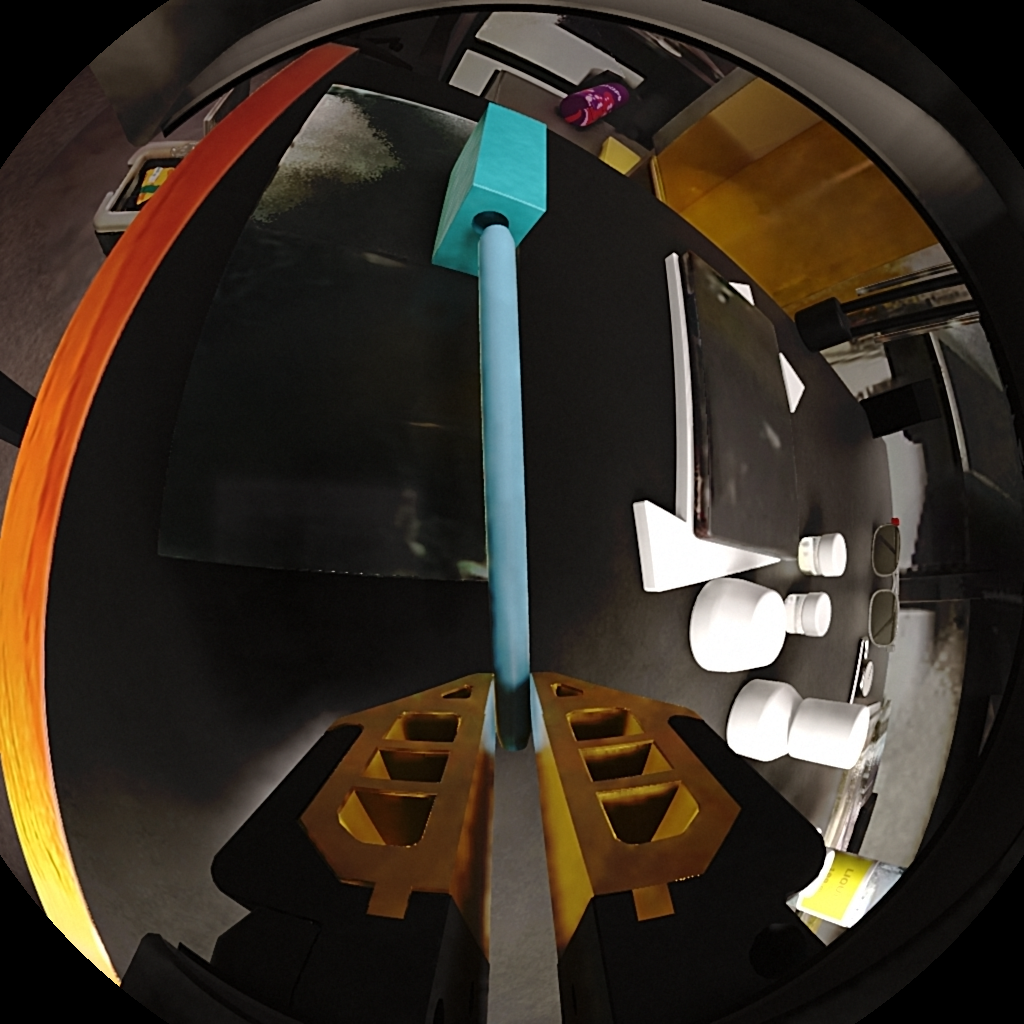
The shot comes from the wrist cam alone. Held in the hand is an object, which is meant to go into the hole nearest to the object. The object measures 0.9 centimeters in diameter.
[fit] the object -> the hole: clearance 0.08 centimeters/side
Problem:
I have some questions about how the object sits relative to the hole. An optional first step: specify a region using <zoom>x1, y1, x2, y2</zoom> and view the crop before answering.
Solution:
<zoom>360, 130, 590, 360</zoom>
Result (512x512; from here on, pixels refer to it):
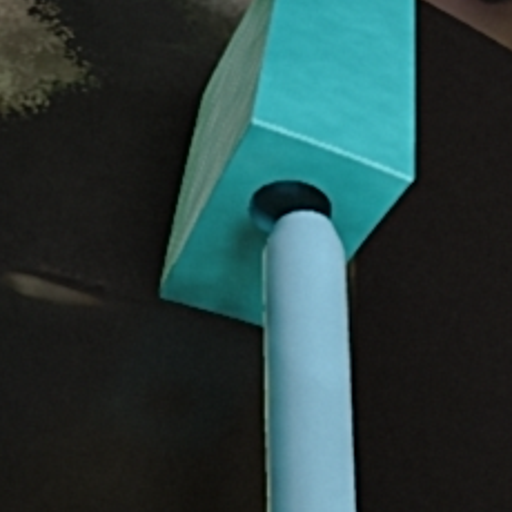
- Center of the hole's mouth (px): [290, 209]
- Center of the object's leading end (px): [302, 230]
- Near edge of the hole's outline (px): [293, 179]
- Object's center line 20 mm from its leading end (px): [306, 368]
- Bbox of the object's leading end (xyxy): [269, 209, 336, 249]
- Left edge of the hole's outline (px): [247, 206]
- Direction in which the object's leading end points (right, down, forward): [-0.04, -1.00, 0.05]
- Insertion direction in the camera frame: [0.05, -0.99, 0.15]
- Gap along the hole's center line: 10 mm
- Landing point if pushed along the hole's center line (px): [308, 177]
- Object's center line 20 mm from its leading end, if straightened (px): [289, 357]
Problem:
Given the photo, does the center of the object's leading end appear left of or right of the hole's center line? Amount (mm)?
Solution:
2 mm right
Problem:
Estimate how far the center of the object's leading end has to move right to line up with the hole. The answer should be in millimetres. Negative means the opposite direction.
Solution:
-2
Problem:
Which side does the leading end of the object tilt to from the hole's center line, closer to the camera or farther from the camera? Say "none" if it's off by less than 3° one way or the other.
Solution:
Closer
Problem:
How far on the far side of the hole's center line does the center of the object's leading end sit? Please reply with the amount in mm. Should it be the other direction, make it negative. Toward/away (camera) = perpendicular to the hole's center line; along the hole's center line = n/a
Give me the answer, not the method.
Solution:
-6
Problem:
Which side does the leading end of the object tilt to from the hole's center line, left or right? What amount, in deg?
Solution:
6° left
